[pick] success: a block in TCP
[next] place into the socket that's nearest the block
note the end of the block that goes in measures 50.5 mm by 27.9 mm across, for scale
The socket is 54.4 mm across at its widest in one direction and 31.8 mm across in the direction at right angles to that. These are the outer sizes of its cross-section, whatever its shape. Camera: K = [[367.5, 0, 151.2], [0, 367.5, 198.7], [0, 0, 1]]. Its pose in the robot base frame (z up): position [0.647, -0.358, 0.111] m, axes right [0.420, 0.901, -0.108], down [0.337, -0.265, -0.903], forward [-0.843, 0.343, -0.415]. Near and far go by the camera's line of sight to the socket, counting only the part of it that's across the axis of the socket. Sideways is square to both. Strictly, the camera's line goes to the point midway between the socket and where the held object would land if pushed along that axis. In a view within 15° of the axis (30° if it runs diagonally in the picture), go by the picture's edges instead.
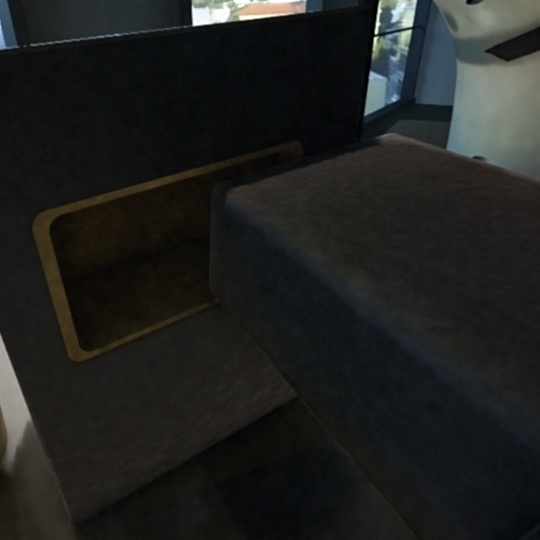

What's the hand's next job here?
Tilt the block's tail end 5° up in the image and 4° closer to the camera, pivoting on its leading end. Shift the block 19.9 mm down in the image and 18.7 mm closer to the camera. Then push it straight in.
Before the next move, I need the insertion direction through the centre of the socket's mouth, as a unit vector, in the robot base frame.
[-1.00, 0.00, 0.00]
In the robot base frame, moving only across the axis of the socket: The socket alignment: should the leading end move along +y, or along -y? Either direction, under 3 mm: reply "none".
-y
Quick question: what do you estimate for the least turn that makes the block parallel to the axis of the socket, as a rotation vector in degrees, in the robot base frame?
[0, -7, 1]
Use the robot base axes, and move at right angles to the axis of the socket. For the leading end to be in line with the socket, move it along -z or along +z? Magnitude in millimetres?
2.0 mm -z
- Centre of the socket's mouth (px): (191, 248)
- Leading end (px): (298, 207)
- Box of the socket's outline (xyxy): [45, 147, 295, 355]
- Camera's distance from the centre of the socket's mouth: 7.9 cm
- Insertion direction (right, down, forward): [-0.42, -0.34, 0.84]
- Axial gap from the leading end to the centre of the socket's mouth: 2.1 mm
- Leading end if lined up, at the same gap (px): (197, 252)
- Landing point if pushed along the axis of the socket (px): (292, 204)
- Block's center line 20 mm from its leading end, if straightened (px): (381, 246)
